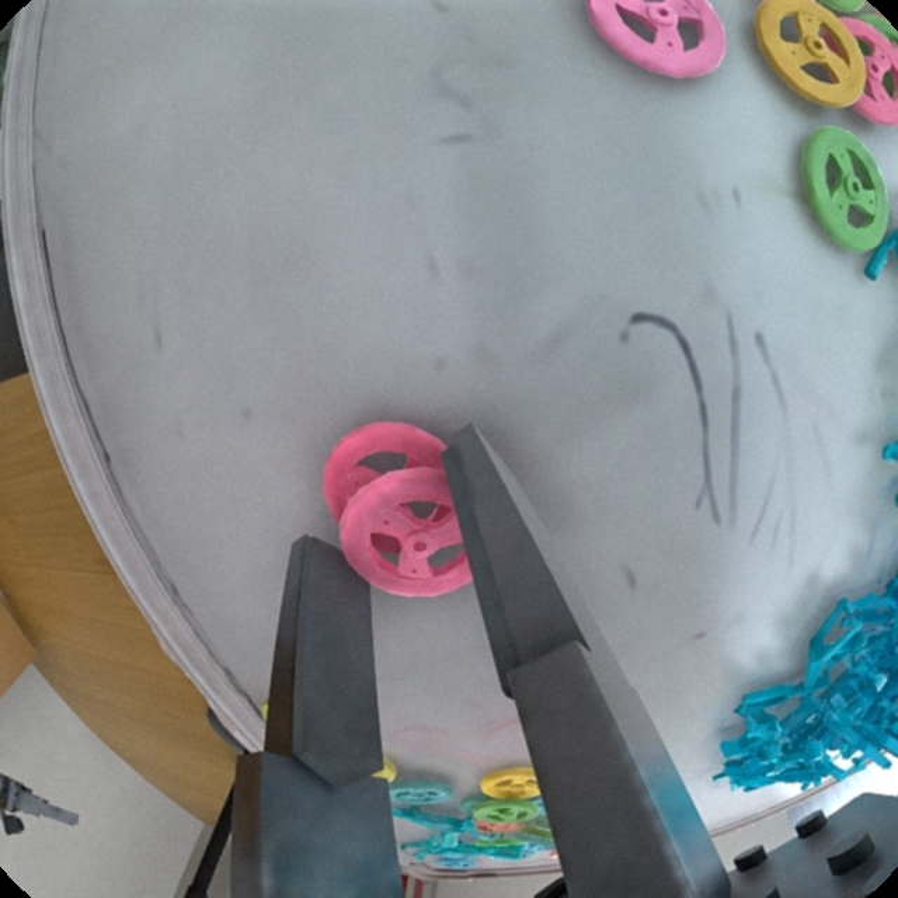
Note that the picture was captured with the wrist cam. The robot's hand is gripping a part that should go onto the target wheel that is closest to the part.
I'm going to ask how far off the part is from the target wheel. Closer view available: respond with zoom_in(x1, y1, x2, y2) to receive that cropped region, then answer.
zoom_in(190, 390, 510, 710)
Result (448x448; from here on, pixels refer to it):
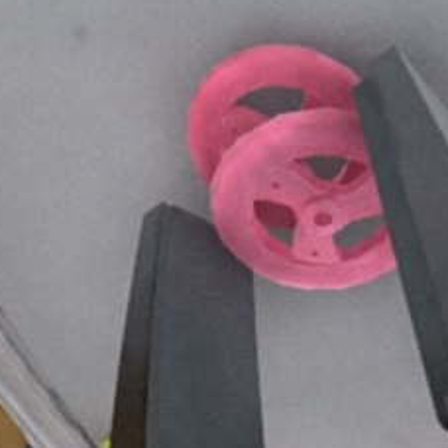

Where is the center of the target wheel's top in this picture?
[281, 151]

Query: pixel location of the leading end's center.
[322, 196]

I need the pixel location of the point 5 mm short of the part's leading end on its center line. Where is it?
[323, 219]

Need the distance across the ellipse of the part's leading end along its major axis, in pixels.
213 px

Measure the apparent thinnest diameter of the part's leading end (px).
165 px

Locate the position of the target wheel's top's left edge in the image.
[186, 117]

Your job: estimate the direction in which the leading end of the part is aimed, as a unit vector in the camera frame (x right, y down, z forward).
[-0.08, -0.47, 0.88]

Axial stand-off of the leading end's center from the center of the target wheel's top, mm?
5.0 mm

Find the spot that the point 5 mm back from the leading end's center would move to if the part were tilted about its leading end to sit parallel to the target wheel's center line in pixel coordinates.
[316, 216]

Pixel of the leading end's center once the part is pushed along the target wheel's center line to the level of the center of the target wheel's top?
[326, 178]

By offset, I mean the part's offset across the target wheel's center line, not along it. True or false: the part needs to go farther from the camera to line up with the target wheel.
False

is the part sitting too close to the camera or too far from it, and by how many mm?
too far from the camera, 1.8 mm

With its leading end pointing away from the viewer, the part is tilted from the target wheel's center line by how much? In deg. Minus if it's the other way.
-2.9

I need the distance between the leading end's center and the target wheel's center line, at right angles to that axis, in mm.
7.7 mm
